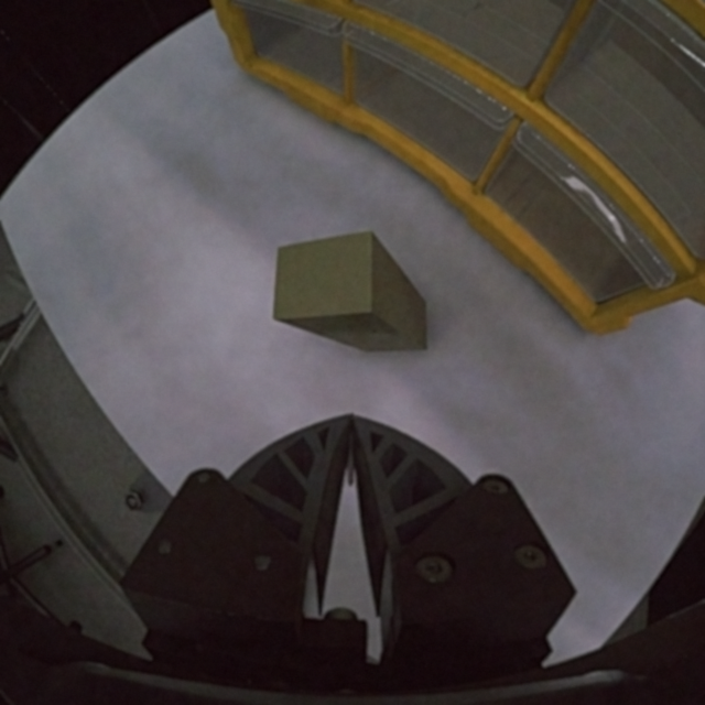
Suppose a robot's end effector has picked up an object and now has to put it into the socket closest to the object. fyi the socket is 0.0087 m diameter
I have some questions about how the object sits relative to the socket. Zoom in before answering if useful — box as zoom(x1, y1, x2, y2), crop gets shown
zoom(250, 220, 560, 530)
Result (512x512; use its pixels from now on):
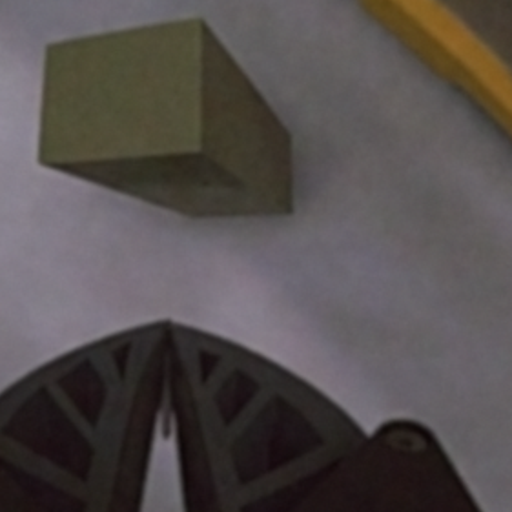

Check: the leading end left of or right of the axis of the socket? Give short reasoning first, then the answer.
Leading end at (168, 324), socket at (179, 163)
Gap along the axis ≈ 35.5 mm
Pushed straight in, it lands at (171, 156)
Its miss has a component of 8.6 px left
Scale that way ≈ 4.58 px/mm
Offset = 8.6 / 4.58 = 1.9 mm
Answer: Left

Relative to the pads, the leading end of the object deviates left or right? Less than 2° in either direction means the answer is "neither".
neither

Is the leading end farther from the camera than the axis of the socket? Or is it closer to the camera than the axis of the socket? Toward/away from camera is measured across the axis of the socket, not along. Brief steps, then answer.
Leading end at (168, 324), socket at (179, 163)
Gap along the axis ≈ 35.5 mm
Pushed straight in, it lands at (171, 156)
Its miss has a component of 6.7 px closer to the camera
Scale that way ≈ 1.0 px/mm
Offset = 6.7 / 1.0 = 6.7 mm
Answer: Closer
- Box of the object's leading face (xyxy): [154, 323, 182, 325]
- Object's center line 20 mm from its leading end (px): (166, 419)
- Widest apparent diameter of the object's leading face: 28 px
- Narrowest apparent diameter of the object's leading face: 1 px
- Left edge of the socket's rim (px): (160, 162)
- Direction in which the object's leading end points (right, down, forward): [0.02, -0.99, 0.12]
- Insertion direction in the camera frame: [0.02, -0.99, 0.12]
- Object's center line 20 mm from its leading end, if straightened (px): (166, 418)
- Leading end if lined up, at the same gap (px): (177, 323)
